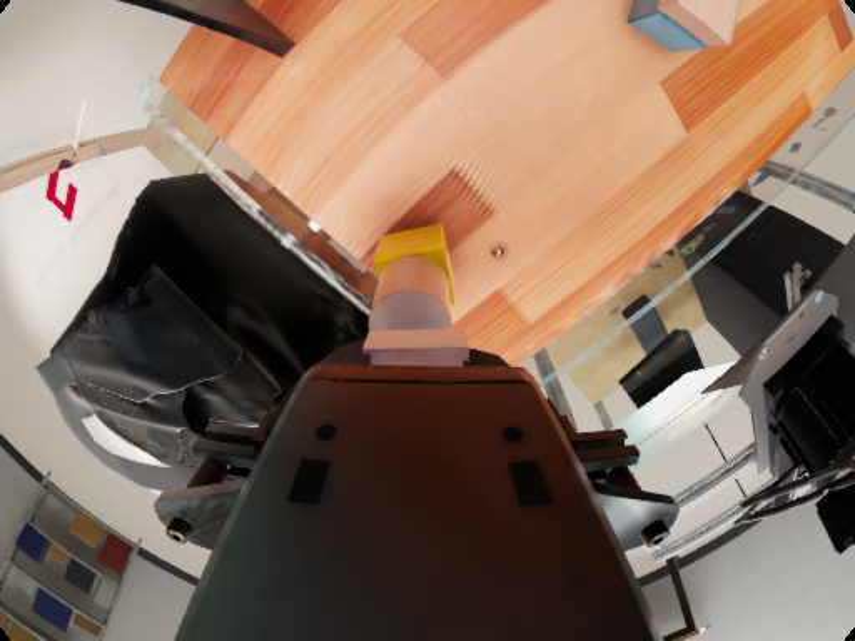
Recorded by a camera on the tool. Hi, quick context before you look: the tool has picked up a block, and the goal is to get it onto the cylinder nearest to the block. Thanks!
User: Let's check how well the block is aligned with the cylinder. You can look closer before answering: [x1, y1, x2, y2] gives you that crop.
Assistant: [330, 280, 510, 460]
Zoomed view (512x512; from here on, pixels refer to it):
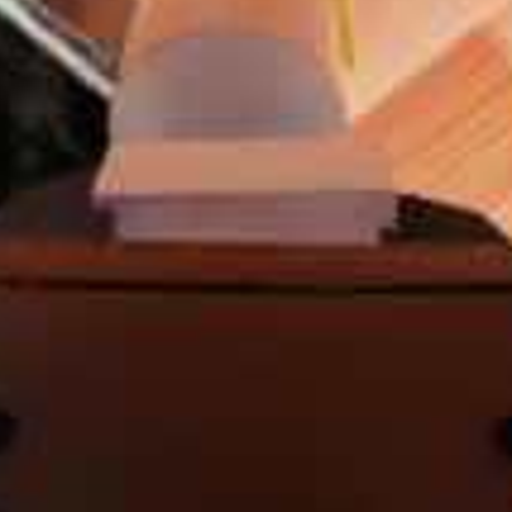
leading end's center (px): (249, 257)
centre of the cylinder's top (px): (227, 135)
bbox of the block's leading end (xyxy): [108, 134, 384, 366]
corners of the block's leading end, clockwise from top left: (108, 139), (384, 134), (378, 362), (129, 366)
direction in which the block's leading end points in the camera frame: [-0.01, -0.33, 0.94]
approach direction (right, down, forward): [0.01, -0.53, 0.85]
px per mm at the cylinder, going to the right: 8.4
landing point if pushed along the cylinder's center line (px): (252, 187)
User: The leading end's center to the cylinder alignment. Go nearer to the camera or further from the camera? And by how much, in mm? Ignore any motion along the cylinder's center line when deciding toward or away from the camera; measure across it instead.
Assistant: 7.6 mm nearer
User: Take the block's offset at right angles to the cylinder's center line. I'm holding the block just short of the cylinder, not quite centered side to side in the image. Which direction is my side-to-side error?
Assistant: Rightward.
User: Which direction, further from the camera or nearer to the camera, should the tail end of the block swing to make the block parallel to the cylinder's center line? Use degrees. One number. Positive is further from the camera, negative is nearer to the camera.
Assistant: 13
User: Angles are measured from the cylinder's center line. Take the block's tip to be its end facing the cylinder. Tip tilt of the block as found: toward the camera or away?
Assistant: As found, the tip is tilted 13° away from the camera.
